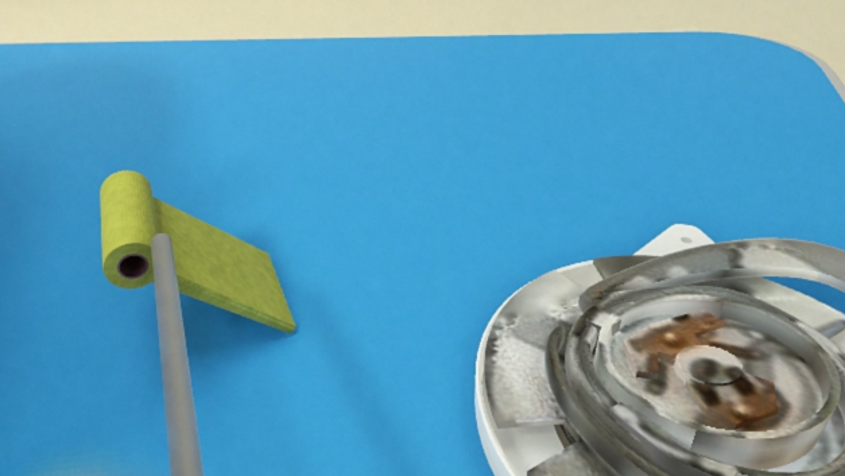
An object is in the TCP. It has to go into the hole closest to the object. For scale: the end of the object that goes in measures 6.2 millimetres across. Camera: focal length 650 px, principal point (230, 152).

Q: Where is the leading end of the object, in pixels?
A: (161, 241)
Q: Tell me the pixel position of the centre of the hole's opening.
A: (133, 266)
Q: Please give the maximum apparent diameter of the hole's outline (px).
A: 27
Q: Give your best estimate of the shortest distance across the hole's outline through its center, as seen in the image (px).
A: 21
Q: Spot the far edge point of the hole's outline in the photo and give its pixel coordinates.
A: (134, 276)
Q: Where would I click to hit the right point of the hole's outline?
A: (146, 264)
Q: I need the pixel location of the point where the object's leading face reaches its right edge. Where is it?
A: (171, 240)
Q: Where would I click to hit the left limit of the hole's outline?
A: (119, 268)
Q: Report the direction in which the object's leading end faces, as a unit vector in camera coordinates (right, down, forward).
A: [-0.16, -0.42, 0.89]
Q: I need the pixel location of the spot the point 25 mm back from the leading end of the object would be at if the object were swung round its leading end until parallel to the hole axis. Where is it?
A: (170, 301)
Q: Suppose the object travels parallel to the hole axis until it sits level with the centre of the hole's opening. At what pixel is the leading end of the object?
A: (160, 238)
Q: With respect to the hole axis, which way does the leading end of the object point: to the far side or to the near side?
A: Far side
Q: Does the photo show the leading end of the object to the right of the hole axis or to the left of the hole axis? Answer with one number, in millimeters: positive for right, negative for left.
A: 9.0
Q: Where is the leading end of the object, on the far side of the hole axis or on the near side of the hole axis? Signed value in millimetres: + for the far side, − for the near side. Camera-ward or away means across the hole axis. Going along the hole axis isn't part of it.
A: -8.9
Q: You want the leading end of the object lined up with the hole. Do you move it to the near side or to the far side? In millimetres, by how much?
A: 8.9 mm to the far side
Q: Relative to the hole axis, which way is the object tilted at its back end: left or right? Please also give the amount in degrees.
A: 1° left
